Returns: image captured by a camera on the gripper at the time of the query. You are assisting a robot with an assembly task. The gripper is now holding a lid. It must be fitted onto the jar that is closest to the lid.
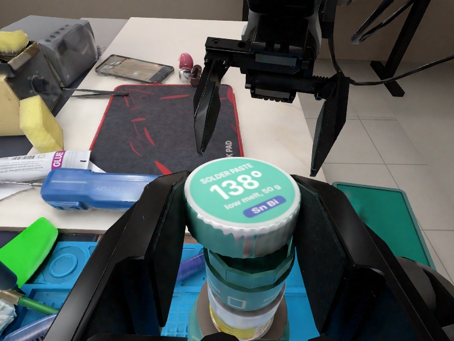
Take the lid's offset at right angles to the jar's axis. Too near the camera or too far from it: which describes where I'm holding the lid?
Too far from it.
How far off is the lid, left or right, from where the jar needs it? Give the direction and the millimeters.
5 mm left
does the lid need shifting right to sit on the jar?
yes
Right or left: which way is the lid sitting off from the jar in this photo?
left
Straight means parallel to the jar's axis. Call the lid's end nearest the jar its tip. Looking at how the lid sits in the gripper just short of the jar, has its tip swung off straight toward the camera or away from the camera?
Its tip has swung 12° toward the camera.
